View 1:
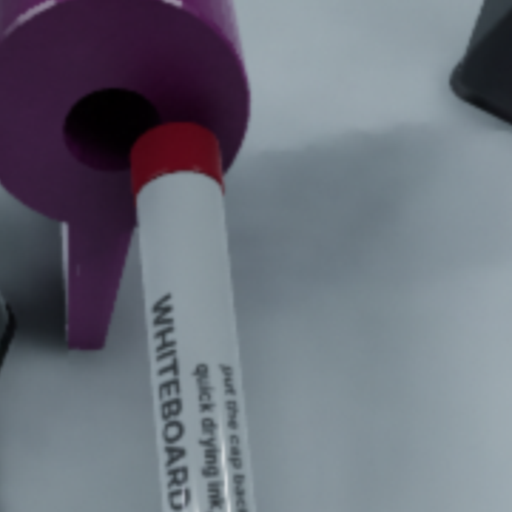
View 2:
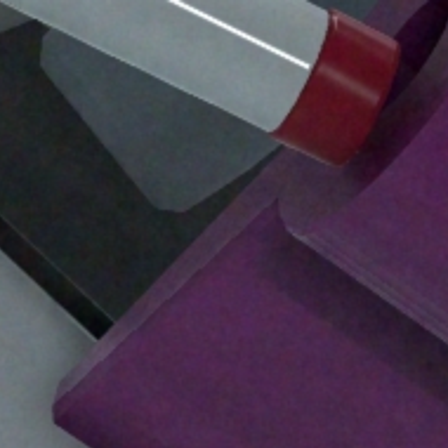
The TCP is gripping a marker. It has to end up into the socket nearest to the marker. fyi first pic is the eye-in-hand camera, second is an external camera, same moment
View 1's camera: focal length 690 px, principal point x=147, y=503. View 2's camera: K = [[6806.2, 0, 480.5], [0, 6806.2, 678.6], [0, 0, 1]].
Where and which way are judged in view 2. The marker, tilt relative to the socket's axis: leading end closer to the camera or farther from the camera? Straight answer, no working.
closer
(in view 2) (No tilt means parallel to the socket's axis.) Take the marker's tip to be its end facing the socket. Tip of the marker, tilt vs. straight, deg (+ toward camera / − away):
5°
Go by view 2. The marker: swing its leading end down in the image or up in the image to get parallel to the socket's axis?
down
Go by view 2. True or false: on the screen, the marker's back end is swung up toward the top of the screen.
False
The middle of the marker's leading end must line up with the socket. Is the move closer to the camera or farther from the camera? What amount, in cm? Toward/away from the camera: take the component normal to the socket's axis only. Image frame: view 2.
farther, 0.69 cm
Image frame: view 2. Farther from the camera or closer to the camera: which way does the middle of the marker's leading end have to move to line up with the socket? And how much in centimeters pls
farther, 0.69 cm
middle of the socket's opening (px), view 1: x=112, y=132
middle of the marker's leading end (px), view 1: x=174, y=151
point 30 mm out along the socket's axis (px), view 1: x=128, y=310
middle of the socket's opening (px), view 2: x=405, y=55
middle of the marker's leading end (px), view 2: x=369, y=106
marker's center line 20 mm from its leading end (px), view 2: x=176, y=12
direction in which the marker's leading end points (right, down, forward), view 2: [0.88, 0.41, 0.24]
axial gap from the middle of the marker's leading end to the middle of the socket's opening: 0.19 cm
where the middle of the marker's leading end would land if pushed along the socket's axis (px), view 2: x=385, y=117
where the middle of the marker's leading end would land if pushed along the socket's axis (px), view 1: x=173, y=141
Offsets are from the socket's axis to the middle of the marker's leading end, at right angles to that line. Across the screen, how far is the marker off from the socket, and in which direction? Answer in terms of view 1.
8.5 mm to the right
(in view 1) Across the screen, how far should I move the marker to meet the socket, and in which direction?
8.5 mm to the left
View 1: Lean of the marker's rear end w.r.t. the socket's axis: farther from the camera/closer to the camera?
farther
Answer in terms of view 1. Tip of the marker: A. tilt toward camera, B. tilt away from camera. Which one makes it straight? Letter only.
B
